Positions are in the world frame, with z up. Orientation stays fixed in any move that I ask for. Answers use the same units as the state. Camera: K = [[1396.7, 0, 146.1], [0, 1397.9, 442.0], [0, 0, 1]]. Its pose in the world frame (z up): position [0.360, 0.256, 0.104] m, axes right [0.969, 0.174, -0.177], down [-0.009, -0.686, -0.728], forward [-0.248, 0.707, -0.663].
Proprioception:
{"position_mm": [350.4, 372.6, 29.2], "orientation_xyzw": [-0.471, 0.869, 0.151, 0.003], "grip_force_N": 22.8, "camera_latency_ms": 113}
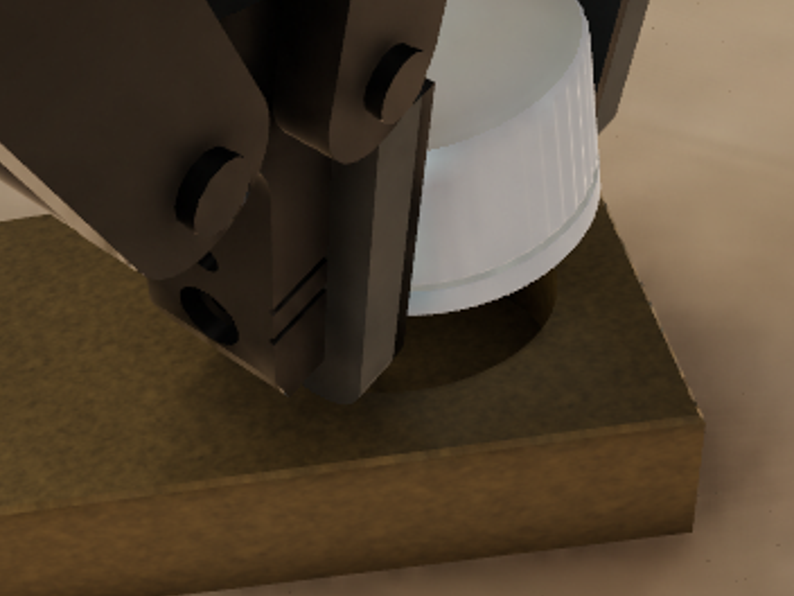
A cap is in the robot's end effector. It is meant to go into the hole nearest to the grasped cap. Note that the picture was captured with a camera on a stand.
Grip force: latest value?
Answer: 22.8 N

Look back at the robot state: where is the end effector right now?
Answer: [350.4, 372.6, 29.2]

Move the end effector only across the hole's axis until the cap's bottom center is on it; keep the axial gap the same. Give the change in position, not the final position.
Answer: [-4.5, 2.6, 0.0]
